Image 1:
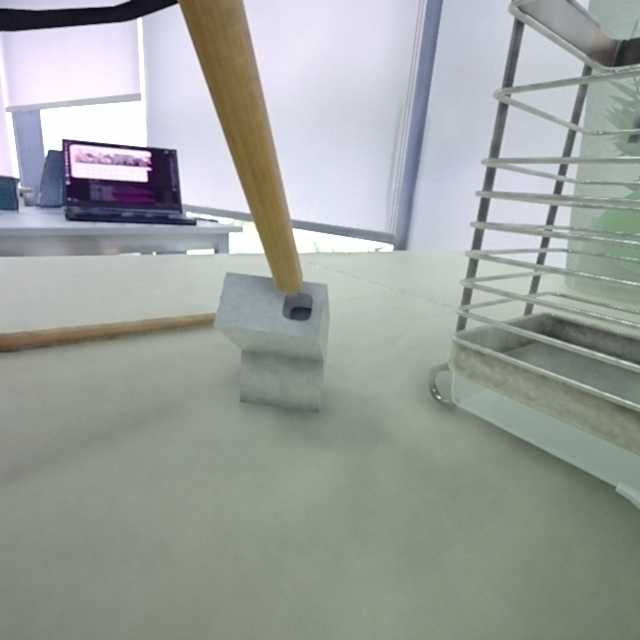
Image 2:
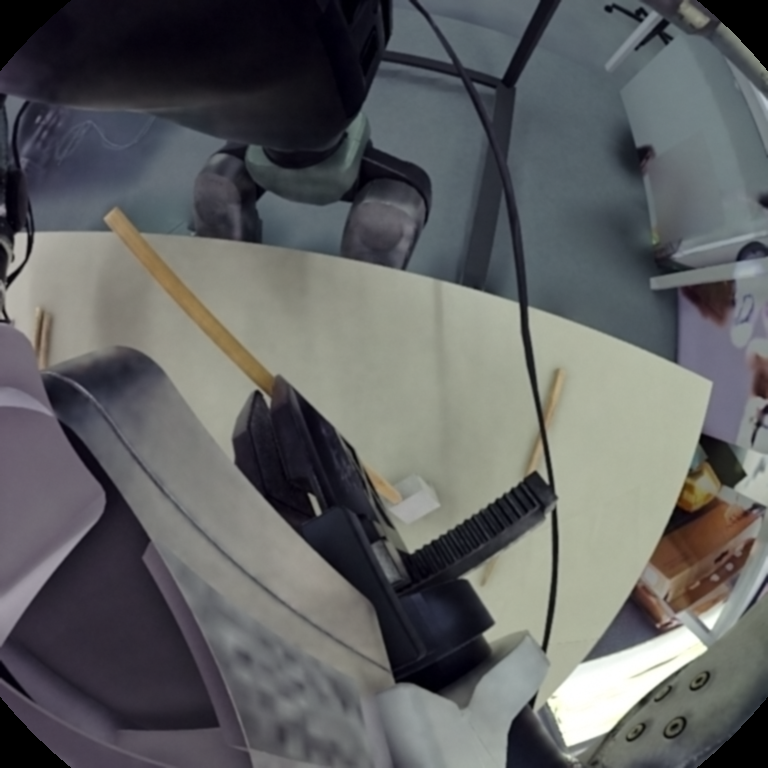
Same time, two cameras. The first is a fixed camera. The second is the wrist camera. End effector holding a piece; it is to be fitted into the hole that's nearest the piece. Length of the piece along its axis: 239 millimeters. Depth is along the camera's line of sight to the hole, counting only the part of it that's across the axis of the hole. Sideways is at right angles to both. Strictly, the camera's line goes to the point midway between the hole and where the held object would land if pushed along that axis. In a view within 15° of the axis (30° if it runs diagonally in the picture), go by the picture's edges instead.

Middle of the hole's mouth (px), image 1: (297, 306)
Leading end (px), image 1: (290, 284)
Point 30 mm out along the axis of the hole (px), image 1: (284, 264)
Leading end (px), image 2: (397, 498)
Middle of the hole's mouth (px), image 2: (393, 496)
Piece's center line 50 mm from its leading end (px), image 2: (372, 478)
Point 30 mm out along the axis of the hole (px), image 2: (374, 479)
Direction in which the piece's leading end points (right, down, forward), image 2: [0.34, 0.54, 0.77]
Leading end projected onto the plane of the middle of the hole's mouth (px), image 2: (398, 500)
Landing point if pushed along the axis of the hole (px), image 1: (291, 288)

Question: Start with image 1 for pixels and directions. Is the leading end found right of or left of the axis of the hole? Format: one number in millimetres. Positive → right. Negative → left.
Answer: 0.0

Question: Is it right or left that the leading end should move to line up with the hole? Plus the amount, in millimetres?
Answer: 0.0 mm

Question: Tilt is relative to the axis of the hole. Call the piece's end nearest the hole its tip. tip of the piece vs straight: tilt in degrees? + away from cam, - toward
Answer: -12°

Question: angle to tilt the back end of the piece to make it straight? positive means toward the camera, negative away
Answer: +12°

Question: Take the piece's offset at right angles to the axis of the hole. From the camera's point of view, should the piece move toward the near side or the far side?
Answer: Toward the near side.

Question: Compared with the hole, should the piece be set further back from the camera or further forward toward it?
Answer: Further forward

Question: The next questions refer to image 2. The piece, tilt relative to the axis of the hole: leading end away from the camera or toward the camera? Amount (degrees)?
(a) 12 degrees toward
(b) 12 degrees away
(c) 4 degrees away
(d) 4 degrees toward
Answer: b
